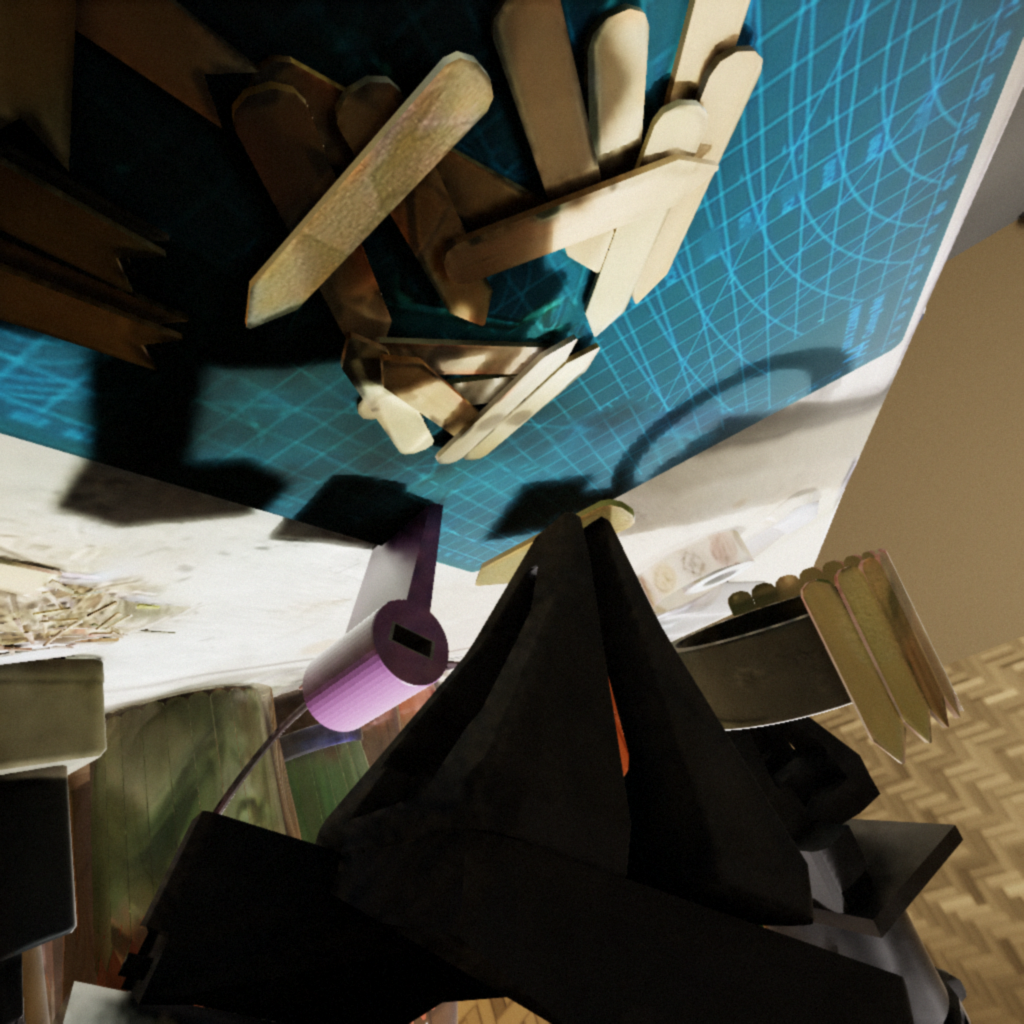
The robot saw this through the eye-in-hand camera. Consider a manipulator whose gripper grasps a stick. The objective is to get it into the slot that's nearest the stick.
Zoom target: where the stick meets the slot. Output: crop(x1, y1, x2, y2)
crop(360, 520, 560, 720)
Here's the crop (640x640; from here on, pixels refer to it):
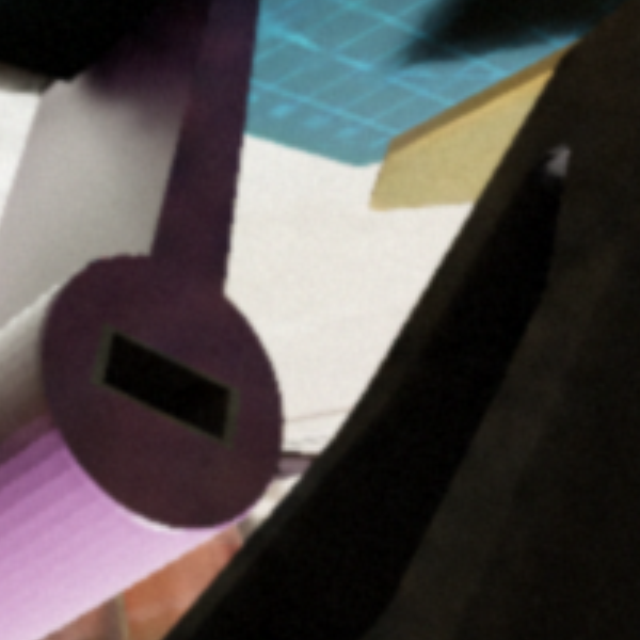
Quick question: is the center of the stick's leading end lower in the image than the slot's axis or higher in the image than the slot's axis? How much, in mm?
higher, 3.4 mm
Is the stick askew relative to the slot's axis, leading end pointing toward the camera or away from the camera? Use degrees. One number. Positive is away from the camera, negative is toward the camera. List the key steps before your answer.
If it were straight, the stick would be seen about 51° from end-on
It's seen about 41° from end-on
Its back end leans 51 - 41 = 10° toward the camera, so its leading end points away from the camera
Answer: +10
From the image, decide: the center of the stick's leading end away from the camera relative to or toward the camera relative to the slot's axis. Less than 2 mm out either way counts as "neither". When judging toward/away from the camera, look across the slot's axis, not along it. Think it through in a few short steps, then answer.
Leading end at [373, 201], slot at [168, 387]
Gap along the axis ≈ 30.8 mm
Pushed straight in, it lands at [173, 341]
Its miss has a component of 28.9 px away from the camera
Scale that way ≈ 7.65 px/mm
Offset = 28.9 / 7.65 = 3.8 mm
Answer: away
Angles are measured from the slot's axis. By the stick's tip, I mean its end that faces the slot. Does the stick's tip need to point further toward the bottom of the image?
Yes
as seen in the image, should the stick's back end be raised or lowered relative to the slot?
it should be raised.
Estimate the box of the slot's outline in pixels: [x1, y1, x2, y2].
[103, 332, 230, 441]
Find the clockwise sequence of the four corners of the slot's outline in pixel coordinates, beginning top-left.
[113, 332], [230, 390], [222, 441], [103, 382]
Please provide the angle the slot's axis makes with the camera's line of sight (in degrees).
43°
